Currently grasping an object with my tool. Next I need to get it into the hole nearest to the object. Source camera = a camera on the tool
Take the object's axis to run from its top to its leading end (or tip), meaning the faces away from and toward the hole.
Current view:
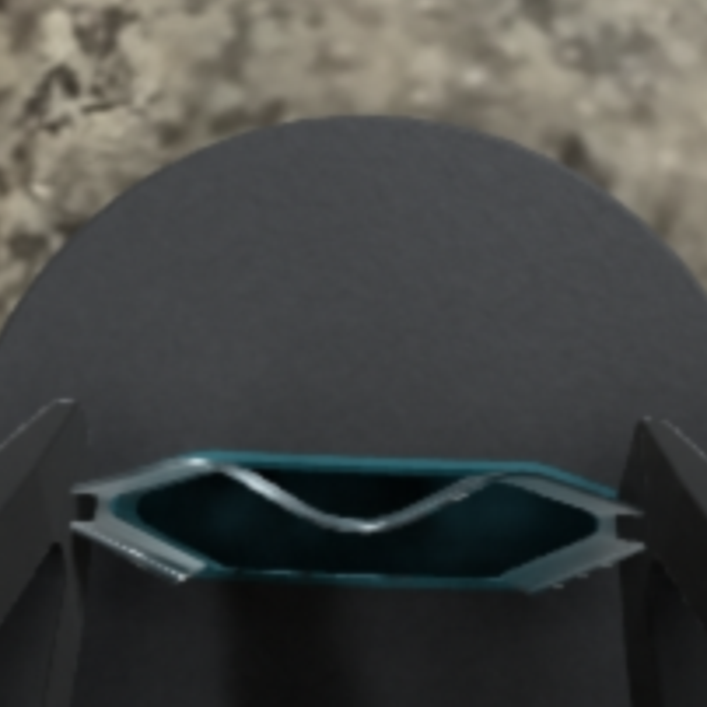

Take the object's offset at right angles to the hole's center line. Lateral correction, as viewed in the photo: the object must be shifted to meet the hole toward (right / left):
Right
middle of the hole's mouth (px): x=367, y=521
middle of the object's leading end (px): x=355, y=523
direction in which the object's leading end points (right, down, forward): [-0.03, 0.21, 0.98]
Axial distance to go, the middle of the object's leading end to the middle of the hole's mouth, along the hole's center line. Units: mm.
Unclear from nearly end-on: roughly 0 to 14 mm. A look from the side would settle it.
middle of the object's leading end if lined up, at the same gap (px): x=367, y=521
